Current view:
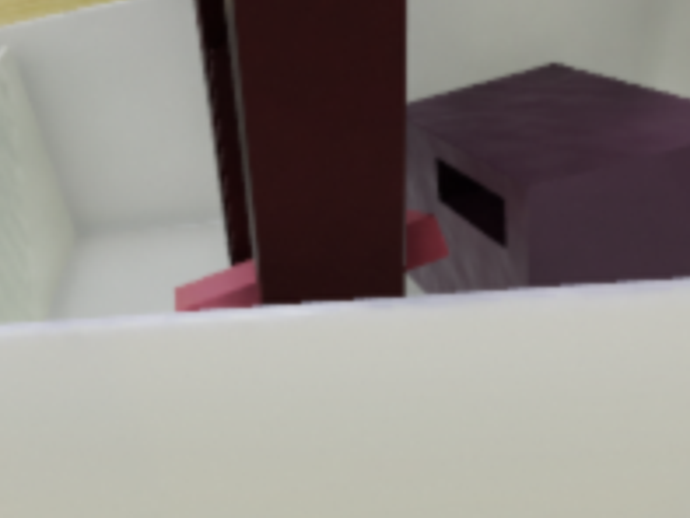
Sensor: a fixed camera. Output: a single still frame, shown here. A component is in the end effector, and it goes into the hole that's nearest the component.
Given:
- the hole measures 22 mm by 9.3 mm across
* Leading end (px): [419, 228]
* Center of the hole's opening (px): [468, 199]
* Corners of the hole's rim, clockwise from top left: [435, 156], [505, 199], [506, 250], [438, 200]
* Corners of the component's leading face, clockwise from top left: [393, 205], [435, 213], [451, 255], [406, 240]
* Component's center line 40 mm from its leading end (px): [207, 307]
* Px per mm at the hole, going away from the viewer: 2.7
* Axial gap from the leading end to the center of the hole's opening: 0.0089 m
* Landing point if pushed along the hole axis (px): [470, 215]
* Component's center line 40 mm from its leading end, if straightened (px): [200, 285]

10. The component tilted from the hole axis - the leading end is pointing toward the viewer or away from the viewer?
Toward

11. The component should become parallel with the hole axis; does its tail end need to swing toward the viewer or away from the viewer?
Toward

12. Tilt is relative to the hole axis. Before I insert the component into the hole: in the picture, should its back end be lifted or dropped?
Lifted

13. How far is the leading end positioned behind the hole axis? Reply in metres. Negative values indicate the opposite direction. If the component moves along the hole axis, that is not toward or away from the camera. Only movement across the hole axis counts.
0.0012

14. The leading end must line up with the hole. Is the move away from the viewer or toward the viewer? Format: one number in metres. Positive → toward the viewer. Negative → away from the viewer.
0.0012

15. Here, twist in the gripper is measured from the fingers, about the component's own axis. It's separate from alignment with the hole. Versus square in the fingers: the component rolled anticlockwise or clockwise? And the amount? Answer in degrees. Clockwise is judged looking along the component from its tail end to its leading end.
Anticlockwise, 16°

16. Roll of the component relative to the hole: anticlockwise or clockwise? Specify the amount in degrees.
Anticlockwise, 20°

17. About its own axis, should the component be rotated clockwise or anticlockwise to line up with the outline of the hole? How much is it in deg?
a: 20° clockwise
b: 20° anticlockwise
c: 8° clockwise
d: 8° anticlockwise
a

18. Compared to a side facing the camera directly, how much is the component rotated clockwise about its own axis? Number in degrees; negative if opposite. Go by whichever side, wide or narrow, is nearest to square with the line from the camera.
13
